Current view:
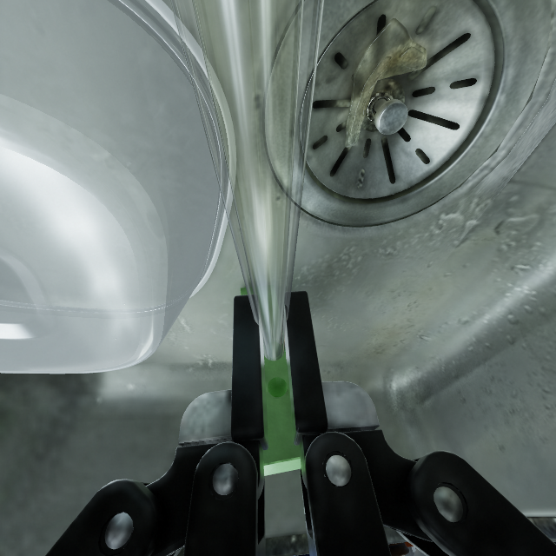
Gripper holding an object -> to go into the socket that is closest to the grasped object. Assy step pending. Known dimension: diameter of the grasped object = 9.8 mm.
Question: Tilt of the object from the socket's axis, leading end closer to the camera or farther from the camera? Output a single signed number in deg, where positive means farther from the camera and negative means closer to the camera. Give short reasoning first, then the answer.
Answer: If it were straight, the object would be seen about 26° from end-on
It's seen about 11° from end-on
Its tail end leans 26 - 11 = 15° closer to the camera, so its leading end points farther from the camera
So: 15
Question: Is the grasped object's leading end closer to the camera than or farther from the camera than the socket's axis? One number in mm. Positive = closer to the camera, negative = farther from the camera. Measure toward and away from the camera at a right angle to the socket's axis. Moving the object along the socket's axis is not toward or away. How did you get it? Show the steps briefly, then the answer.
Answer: Leading end at (273, 349), socket at (277, 387)
Gap along the axis ≈ 34.0 mm
Pushed straight in, it lands at (272, 378)
Its miss has a component of 8.5 px farther from the camera
Scale that way ≈ 1.87 px/mm
Offset = 8.5 / 1.87 = 4.5 mm
So: -4.5
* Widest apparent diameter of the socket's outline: 20 px
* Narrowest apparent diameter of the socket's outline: 20 px
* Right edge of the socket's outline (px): (287, 387)
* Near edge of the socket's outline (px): (276, 397)
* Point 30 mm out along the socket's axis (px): (279, 363)
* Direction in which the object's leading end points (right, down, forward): [0.00, 0.43, 0.90]
